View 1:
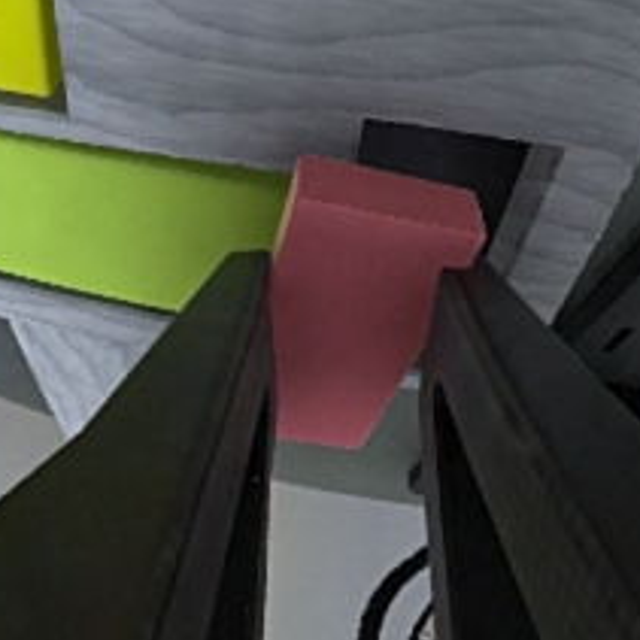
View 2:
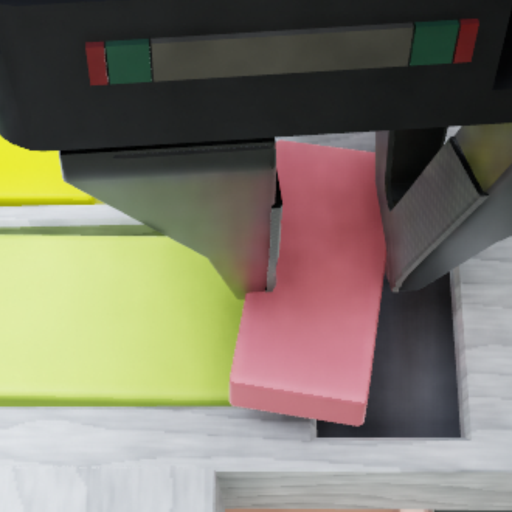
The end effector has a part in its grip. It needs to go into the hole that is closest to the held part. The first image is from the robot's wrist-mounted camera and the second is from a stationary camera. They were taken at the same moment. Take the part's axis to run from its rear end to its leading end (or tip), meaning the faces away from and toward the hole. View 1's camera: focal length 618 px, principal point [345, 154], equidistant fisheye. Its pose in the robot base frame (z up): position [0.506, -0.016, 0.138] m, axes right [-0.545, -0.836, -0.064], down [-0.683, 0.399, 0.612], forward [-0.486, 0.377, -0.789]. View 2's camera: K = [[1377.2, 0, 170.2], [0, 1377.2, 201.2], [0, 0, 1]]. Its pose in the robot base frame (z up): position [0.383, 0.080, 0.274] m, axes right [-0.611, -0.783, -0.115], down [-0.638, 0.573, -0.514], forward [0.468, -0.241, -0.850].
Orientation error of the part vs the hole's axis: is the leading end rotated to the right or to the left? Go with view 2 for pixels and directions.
Left
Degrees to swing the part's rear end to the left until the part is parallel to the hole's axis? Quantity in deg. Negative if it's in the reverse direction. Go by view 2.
4
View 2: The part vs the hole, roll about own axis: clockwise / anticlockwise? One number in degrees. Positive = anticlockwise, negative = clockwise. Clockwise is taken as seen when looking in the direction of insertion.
-8
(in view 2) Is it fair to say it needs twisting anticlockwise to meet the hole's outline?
Yes
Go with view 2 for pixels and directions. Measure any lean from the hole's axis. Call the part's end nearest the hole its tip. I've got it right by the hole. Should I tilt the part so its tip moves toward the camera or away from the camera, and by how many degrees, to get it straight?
Tip away from the camera, 4°
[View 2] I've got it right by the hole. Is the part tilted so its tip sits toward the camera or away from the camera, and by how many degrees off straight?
Tip toward the camera, 4°
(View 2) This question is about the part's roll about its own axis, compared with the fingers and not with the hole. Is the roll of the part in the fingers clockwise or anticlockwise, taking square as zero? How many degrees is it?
14° clockwise
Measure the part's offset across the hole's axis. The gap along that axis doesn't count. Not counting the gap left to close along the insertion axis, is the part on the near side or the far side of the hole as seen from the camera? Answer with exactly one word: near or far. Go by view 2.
near
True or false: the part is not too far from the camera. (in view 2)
True
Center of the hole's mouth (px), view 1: [419, 277]
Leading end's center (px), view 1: [335, 307]
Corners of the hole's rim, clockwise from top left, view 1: [360, 117], [562, 148], [456, 377], [317, 362]
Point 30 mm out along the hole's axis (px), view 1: [422, 500]
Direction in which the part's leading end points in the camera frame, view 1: [-0.02, -0.56, 0.83]
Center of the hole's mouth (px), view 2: [384, 294]
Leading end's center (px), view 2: [316, 289]
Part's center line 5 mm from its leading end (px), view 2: [317, 271]
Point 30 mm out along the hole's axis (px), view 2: [388, 192]
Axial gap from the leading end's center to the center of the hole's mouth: 5.3 mm
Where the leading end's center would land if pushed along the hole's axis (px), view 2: [316, 305]
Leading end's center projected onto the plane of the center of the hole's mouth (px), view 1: [338, 275]
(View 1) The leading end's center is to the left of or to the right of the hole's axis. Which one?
Left
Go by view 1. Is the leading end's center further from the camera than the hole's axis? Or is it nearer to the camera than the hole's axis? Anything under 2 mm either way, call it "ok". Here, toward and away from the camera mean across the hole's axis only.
ok
